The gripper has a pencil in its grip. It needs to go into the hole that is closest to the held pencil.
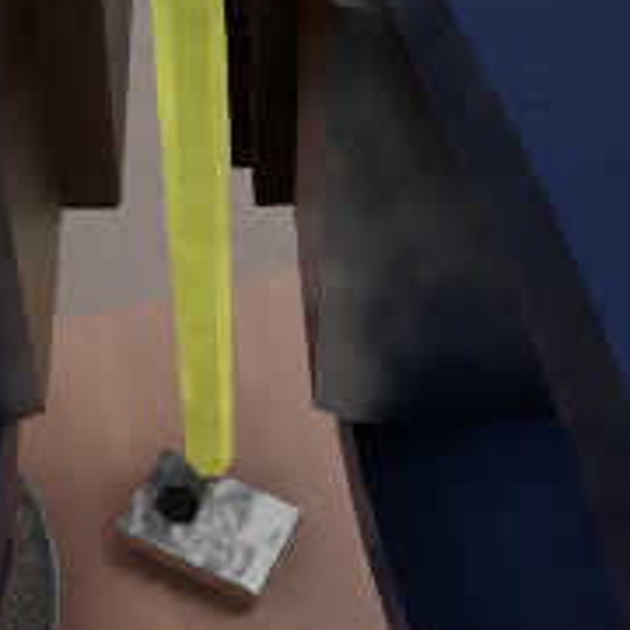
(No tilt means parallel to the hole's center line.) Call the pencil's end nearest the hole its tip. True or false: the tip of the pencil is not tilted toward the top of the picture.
True
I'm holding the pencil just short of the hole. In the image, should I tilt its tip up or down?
Up
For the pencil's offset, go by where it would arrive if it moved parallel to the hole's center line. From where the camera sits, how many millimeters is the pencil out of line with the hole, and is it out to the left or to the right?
6 mm, to the right
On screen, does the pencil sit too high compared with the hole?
Yes
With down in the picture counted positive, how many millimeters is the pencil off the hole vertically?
-3 mm
